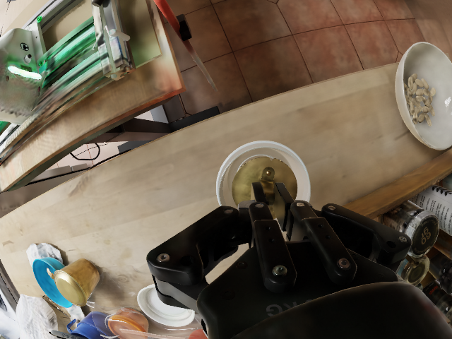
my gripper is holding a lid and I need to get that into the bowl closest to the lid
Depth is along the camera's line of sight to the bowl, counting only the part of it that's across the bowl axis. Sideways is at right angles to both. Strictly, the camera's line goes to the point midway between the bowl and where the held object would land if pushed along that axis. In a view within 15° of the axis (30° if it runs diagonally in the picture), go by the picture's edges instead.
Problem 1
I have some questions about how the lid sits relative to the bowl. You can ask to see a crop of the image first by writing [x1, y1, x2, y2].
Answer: [150, 100, 340, 290]
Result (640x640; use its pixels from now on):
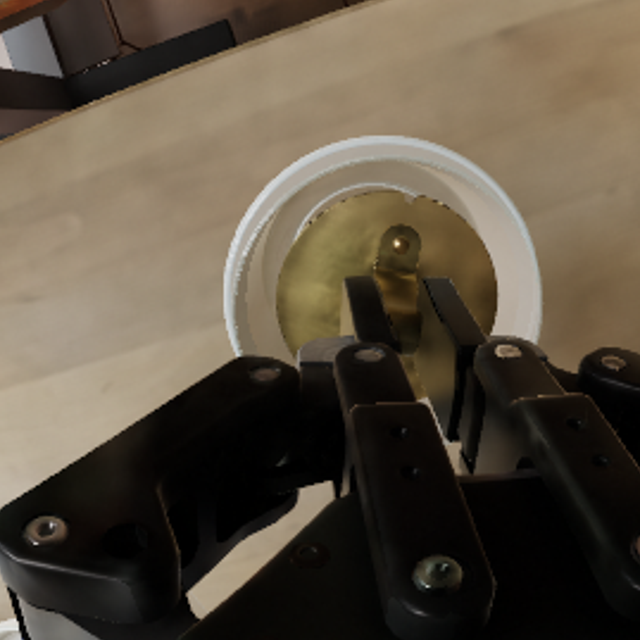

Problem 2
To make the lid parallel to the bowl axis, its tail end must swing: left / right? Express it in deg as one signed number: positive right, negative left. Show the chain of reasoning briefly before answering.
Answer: Leading end at [387, 300]
20 mm back along its center line: [392, 322]
If it were straight, that would be at [394, 320]
The difference has a component of 2.4 px left
At about 4.15 px/mm, that's 2.4 / 4.15 = 0.6 mm
Its tail end leans asin(0.6 / 20) = 2° that way, so its leading end points right
Final answer: 2

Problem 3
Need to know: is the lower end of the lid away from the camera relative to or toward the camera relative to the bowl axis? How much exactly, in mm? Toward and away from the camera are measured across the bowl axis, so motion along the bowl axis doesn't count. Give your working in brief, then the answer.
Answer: Leading end at [387, 300], bowl at [389, 315]
Gap along the axis ≈ 1.3 mm
Pushed straight in, it lands at [387, 299]
Its miss has a component of 15.5 px toward the camera
Scale that way ≈ 3.57 px/mm
Offset = 15.5 / 3.57 = 4.3 mm
Final answer: Toward, 4.3 mm
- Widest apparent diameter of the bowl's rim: 306 px
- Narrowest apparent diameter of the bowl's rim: 291 px
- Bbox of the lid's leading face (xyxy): [276, 190, 496, 403]
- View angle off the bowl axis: 16°
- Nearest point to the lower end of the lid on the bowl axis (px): [389, 316]
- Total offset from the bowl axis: 4.4 mm
